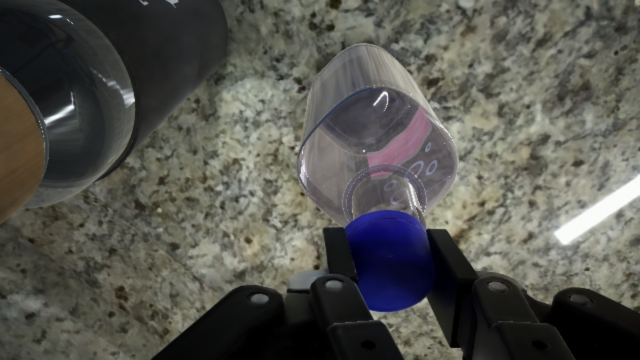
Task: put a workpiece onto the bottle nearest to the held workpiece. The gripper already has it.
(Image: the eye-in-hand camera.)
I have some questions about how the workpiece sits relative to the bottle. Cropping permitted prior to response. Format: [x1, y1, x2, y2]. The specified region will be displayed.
[300, 150, 460, 310]
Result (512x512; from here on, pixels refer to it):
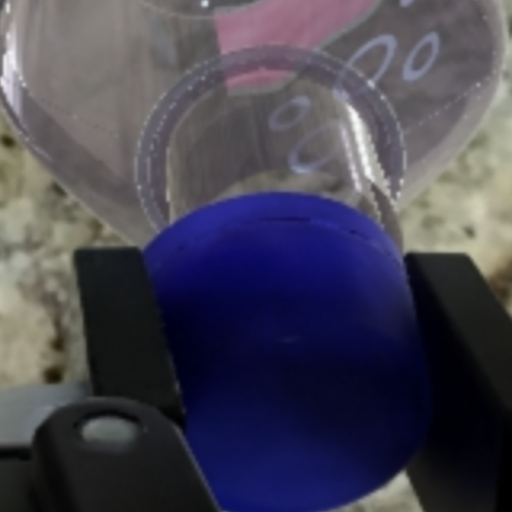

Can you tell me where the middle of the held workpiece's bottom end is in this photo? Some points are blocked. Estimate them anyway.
x=263, y=293

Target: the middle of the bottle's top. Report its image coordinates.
x=287, y=256

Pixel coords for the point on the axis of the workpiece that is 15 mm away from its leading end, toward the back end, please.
x=282, y=404

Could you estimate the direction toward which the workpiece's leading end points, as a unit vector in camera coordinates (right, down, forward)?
[-0.03, -0.63, 0.77]

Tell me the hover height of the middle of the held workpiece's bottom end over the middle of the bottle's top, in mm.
6 mm

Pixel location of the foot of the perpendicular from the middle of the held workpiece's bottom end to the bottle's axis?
x=293, y=284

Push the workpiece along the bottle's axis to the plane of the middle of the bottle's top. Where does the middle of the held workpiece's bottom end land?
x=258, y=264

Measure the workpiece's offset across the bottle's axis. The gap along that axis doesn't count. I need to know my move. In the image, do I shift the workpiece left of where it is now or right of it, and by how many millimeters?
Right of it, 3 mm

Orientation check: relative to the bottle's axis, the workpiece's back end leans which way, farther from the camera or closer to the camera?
farther

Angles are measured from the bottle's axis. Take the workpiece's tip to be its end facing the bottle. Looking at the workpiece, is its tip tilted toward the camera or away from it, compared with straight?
toward
